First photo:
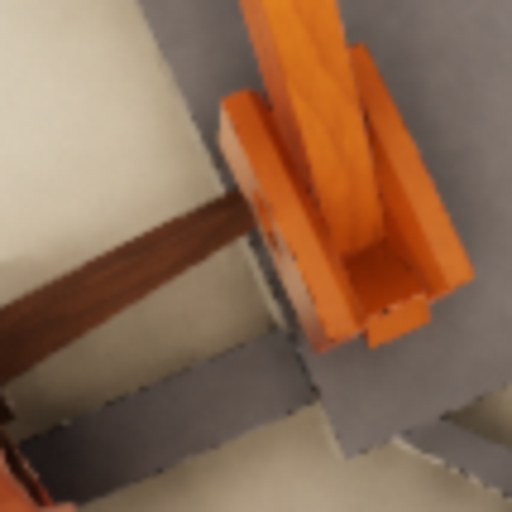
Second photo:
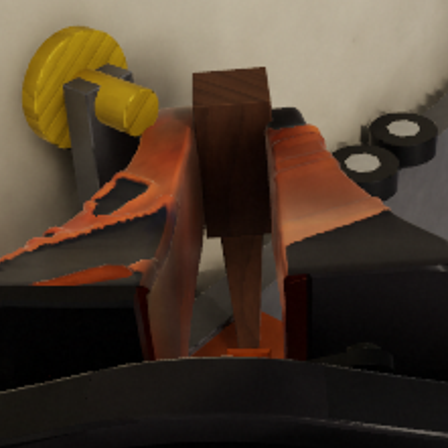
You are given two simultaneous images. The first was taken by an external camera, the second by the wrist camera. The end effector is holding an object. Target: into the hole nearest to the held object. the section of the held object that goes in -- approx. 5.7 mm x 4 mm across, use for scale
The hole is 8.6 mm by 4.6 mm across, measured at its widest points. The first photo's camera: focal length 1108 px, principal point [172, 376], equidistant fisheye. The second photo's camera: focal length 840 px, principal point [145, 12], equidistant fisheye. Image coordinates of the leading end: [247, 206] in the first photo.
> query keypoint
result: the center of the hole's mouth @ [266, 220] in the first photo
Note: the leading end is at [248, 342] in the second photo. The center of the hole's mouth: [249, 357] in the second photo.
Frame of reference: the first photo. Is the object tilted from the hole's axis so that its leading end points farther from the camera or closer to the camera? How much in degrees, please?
farther, 5°
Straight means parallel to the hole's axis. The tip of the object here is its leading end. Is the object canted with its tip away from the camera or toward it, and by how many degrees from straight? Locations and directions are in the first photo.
Tip away from the camera, 5°
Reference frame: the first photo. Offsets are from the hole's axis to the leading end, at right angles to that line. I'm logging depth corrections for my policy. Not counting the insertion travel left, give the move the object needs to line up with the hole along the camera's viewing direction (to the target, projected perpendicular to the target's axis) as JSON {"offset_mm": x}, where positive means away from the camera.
{"offset_mm": -3.1}
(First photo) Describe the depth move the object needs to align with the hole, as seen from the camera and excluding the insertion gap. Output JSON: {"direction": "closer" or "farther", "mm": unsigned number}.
{"direction": "closer", "mm": 3.1}
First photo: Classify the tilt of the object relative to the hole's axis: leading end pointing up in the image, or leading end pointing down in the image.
up
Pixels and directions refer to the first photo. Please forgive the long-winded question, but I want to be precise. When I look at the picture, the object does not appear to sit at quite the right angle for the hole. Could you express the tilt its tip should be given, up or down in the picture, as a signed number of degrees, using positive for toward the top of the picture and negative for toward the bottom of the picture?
-5°
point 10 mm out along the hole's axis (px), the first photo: [196, 252]
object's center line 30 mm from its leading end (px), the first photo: [49, 318]
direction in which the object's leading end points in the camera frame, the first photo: [0.87, -0.49, 0.06]
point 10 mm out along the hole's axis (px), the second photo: [247, 326]
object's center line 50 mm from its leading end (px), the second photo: [237, 179]
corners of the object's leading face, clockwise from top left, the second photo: [237, 336], [258, 335], [259, 348], [238, 349]
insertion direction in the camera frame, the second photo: [0.11, 0.93, 0.35]
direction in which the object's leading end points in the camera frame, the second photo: [0.12, 0.88, 0.45]
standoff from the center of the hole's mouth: 1.2 mm
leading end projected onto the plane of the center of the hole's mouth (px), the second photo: [249, 346]
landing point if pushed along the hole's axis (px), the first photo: [256, 203]
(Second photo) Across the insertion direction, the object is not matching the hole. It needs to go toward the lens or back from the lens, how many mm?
Toward the lens, 4.1 mm.
